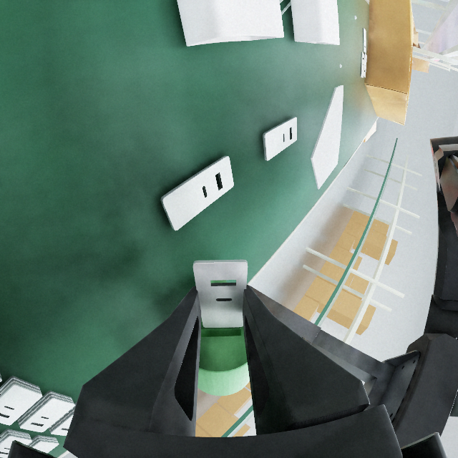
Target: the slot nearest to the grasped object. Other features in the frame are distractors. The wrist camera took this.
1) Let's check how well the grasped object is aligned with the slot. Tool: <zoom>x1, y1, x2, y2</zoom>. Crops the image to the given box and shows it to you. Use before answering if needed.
<zoom>170, 230, 300, 360</zoom>
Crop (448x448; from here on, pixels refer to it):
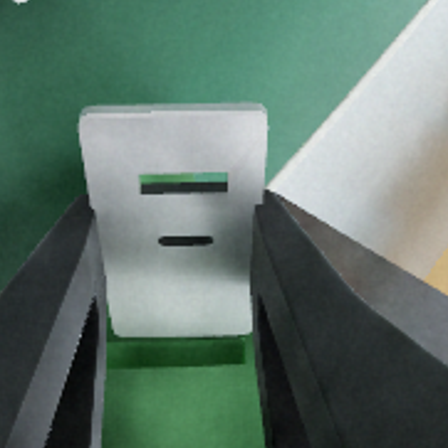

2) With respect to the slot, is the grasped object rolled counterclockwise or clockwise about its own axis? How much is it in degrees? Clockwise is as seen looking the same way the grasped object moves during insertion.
clockwise, 1.5°

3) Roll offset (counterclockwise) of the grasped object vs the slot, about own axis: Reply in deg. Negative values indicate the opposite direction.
-1.5

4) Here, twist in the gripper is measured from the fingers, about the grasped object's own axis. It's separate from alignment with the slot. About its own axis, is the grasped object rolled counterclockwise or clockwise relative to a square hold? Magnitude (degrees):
clockwise, 0.4°

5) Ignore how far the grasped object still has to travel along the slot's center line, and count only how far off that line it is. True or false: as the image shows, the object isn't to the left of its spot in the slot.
True

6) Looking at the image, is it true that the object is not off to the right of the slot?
No

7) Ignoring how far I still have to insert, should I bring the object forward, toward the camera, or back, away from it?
I should bring it forward.

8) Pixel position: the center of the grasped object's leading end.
x=183, y=331

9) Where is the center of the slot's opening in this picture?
x=167, y=354

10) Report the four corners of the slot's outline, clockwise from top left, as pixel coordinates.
x=89, y=342, x=243, y=338, x=246, y=364, x=88, y=368

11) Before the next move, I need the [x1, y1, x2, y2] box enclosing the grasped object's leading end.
[114, 324, 252, 337]

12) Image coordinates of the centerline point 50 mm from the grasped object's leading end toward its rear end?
x=172, y=115

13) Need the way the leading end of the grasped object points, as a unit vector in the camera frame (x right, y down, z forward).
[0.01, 0.82, 0.57]

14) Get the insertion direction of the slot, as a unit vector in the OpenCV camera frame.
[-0.01, 0.83, 0.56]

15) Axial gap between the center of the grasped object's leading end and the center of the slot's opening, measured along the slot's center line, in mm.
2.7 mm

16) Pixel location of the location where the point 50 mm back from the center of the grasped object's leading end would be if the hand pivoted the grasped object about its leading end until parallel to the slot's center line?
x=179, y=111

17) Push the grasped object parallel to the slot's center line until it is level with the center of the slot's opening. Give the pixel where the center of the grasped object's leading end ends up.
x=183, y=339
